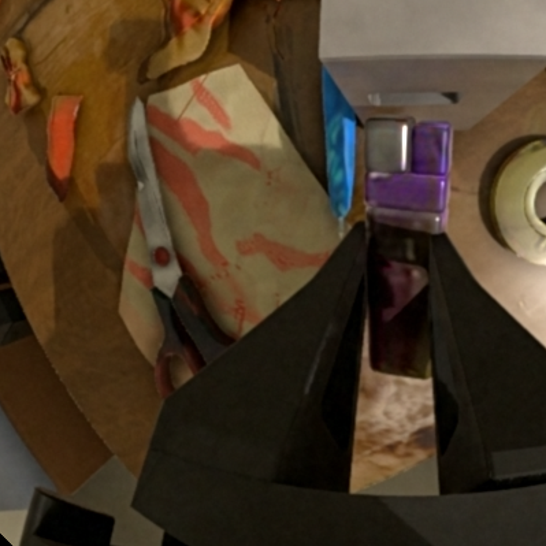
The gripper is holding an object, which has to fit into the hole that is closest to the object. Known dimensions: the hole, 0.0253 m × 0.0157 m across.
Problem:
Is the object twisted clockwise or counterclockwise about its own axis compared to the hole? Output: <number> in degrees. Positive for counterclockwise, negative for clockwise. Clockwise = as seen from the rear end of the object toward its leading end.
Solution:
+12
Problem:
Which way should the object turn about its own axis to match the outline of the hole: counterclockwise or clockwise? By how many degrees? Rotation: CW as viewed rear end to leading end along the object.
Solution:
12° clockwise
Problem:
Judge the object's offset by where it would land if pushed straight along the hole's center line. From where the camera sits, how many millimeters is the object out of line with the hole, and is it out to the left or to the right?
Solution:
2.0 mm, to the left
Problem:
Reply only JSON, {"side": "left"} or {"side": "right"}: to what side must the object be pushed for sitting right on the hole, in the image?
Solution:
{"side": "right"}
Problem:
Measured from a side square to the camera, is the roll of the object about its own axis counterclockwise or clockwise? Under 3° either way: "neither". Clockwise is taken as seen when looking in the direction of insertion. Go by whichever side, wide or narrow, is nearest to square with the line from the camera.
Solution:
counterclockwise
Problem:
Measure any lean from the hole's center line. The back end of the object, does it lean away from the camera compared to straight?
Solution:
Yes
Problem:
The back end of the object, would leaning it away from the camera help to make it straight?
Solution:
No
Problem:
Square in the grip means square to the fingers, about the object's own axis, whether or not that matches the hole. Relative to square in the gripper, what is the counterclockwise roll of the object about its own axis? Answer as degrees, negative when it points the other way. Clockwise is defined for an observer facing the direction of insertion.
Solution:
+11
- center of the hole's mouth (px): (415, 99)
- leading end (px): (408, 117)
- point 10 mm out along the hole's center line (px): (416, 135)
